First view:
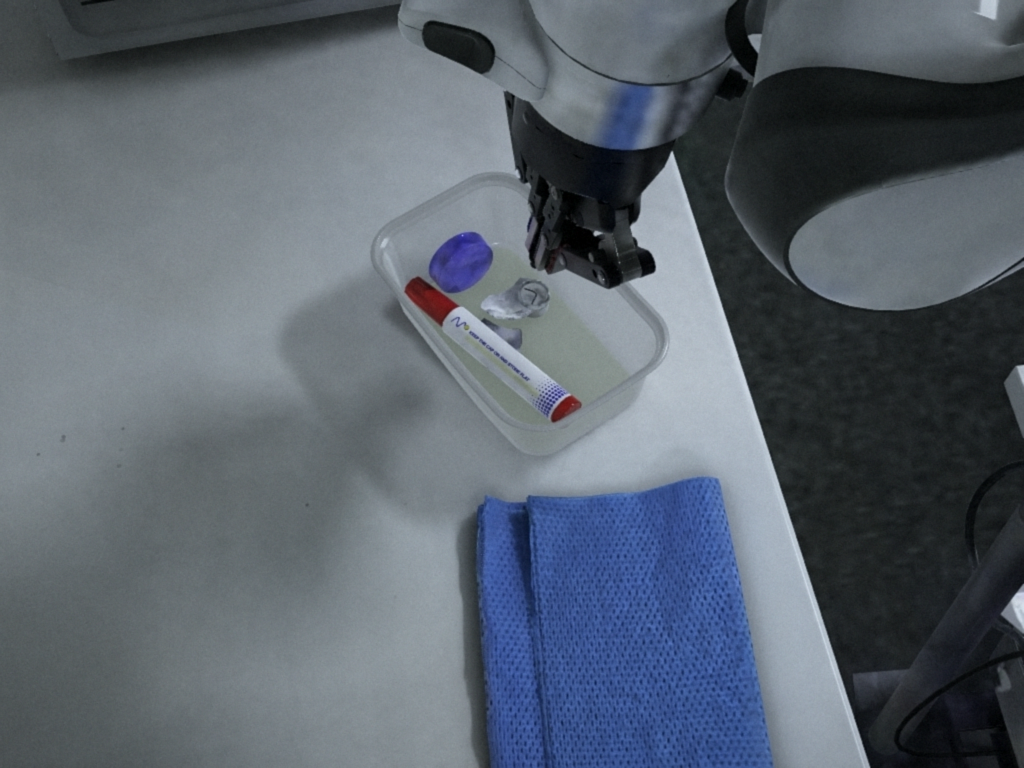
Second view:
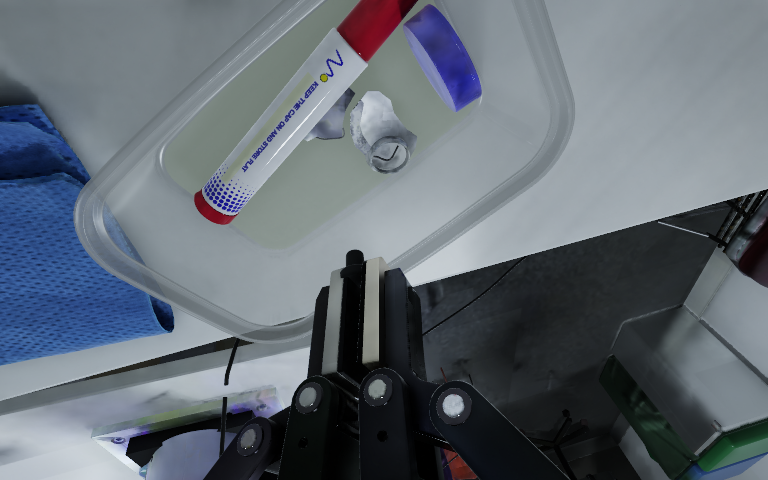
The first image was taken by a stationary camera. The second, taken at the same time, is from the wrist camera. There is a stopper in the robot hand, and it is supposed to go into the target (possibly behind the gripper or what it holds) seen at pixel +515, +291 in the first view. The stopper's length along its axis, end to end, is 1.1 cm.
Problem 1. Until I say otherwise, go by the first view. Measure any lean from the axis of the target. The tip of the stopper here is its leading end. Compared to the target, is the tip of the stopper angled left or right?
Left.
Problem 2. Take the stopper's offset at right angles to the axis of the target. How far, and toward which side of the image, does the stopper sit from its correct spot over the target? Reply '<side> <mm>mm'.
right 11.5mm
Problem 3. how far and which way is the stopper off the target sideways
11.5 mm right
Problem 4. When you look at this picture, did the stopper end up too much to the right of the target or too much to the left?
right
